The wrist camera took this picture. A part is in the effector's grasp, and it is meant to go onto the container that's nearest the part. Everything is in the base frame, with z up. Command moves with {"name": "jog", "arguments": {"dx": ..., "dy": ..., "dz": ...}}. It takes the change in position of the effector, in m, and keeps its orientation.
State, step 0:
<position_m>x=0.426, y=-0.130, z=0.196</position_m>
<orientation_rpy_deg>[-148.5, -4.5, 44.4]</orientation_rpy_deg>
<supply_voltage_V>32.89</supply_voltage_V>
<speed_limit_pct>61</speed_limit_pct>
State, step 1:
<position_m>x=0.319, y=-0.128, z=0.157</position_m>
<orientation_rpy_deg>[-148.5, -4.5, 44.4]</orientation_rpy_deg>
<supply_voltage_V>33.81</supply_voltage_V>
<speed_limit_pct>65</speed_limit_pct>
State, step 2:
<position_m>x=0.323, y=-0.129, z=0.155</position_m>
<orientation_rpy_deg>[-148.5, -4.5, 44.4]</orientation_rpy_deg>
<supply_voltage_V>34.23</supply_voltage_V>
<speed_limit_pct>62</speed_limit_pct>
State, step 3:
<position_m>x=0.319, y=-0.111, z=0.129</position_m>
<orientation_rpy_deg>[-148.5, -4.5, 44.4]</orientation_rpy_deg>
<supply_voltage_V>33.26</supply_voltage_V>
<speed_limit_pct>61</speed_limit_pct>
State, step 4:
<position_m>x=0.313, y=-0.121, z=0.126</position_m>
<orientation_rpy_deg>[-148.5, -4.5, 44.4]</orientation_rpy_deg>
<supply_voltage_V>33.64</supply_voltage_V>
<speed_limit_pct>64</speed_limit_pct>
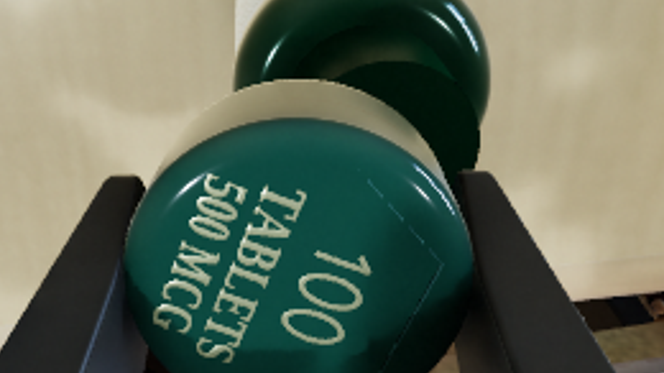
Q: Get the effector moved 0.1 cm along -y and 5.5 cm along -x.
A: {"name": "jog", "arguments": {"dx": -0.055, "dy": -0.001, "dz": 0.000}}
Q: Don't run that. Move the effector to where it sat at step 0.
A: {"name": "jog", "arguments": {"dx": 0.113, "dy": -0.009, "dz": 0.070}}
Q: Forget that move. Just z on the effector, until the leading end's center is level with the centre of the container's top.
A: {"name": "jog", "arguments": {"dx": 0.000, "dy": 0.000, "dz": -0.022}}
